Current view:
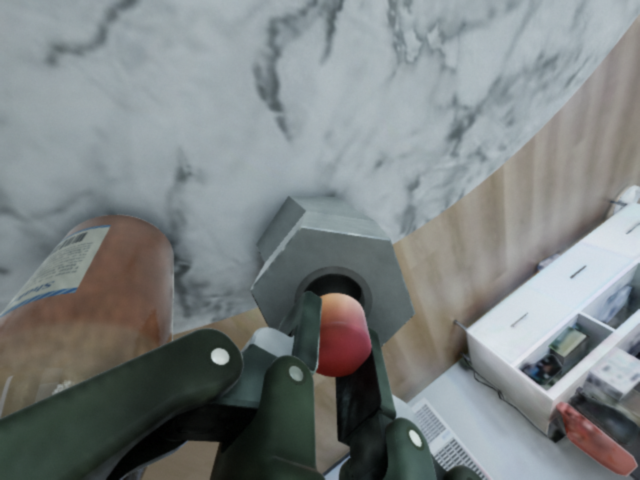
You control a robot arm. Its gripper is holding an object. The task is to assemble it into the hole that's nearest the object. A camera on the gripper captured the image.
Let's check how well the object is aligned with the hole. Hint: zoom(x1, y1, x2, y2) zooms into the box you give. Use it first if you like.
zoom(290, 230, 440, 380)
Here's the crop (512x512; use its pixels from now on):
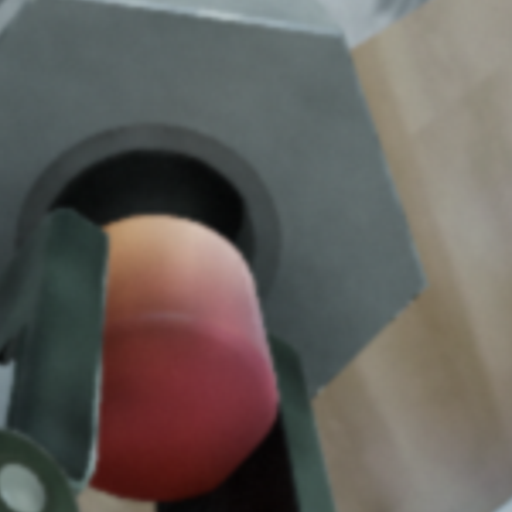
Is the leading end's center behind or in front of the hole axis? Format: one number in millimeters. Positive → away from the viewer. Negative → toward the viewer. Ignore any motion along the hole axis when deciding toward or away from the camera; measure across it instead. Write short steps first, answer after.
Leading end at (151, 302), hole at (148, 247)
Gap along the axis ≈ 12.3 mm
Pushed straight in, it lands at (148, 252)
Its miss has a component of 4.7 px away from the viewer
Scale that way ≈ 6.68 px/mm
Offset = 4.7 / 6.68 = 0.7 mm
=> 0.7
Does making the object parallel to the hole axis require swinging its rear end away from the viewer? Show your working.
If it were straight, the object would be seen about 32° from end-on
It's seen about 37° from end-on
Its rear end leans 37 - 32 = 5° away from the viewer, so its leading end points toward the viewer
=> no
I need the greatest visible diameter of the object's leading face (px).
206
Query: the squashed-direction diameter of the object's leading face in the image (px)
169
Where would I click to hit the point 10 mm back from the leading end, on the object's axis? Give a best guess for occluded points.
(155, 358)
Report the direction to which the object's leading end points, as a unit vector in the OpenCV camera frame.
[0.01, -0.35, 0.93]
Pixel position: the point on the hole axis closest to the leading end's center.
(151, 297)
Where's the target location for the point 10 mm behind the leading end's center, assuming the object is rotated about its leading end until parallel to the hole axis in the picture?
(154, 352)
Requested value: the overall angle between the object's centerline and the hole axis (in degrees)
5
